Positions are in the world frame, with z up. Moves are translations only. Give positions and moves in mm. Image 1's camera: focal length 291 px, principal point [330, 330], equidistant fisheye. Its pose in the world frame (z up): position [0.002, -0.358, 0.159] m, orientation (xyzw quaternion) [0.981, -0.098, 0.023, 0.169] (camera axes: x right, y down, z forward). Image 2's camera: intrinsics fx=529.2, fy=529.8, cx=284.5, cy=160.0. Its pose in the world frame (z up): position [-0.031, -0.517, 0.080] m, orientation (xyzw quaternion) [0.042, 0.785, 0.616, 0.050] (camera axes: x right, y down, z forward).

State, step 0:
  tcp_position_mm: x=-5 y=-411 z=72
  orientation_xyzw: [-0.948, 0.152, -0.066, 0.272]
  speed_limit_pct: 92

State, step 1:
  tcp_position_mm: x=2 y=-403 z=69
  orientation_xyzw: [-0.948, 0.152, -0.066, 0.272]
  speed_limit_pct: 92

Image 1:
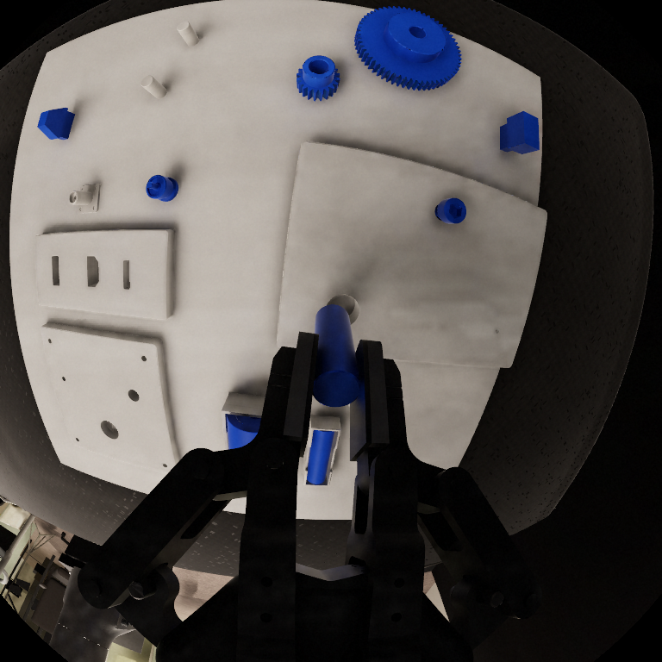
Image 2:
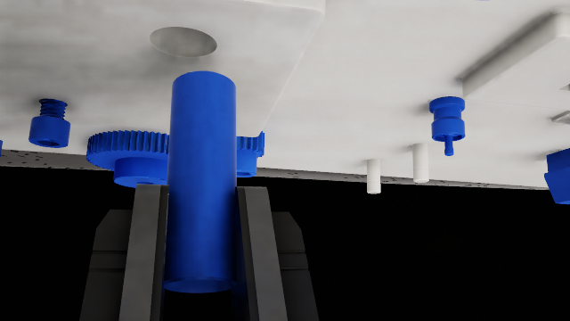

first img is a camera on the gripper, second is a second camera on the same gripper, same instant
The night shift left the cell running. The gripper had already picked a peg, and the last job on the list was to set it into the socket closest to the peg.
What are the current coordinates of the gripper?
x=2 y=-403 z=69

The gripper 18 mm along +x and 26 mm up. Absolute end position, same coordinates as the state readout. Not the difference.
x=20 y=-403 z=95

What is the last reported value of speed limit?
92%

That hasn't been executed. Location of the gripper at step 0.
x=-5 y=-411 z=72
